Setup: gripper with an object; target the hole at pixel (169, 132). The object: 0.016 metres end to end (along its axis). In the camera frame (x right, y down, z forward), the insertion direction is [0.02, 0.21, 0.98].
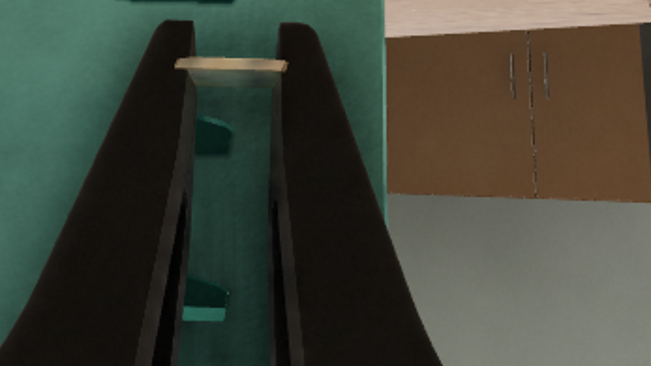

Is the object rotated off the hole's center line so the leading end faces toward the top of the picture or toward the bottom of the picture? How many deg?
Up, 1.2°
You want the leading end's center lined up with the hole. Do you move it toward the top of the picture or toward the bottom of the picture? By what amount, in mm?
Down, 4.6 mm
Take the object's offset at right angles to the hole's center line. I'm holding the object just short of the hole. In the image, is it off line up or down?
up
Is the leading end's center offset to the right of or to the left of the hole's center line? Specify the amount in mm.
Right, 7.4 mm
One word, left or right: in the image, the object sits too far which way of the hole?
right
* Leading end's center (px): (231, 81)
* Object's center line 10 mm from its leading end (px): (231, 70)
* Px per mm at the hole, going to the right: 8.5
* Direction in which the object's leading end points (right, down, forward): [0.02, 0.19, 0.98]
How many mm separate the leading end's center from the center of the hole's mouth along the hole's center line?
Hard to tell from nearly end-on: probably 7 to 18 mm. A side view would settle it.
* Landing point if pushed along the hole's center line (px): (232, 92)
